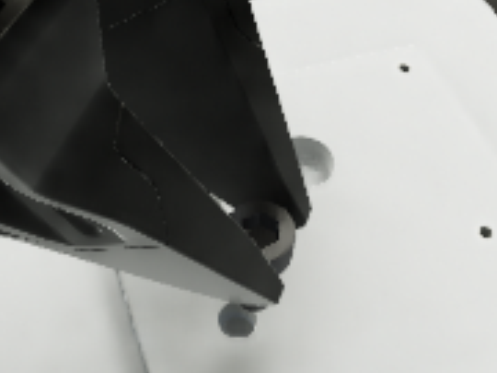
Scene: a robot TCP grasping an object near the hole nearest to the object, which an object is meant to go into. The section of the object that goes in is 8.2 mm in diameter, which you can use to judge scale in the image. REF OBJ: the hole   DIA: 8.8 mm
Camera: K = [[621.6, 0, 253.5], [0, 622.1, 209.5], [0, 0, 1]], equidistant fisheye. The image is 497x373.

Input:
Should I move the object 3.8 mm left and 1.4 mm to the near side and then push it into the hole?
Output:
Yes. It's already straight, so go ahead.
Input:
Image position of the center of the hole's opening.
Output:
(237, 319)
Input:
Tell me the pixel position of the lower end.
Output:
(255, 294)
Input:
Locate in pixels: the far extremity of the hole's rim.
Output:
(238, 302)
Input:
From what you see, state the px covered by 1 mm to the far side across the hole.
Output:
4.0
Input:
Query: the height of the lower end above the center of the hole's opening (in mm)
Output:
11.0 mm
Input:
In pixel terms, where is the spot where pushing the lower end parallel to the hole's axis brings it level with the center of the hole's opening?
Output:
(253, 314)
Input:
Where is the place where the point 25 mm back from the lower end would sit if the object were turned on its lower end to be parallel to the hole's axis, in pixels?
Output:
(258, 236)
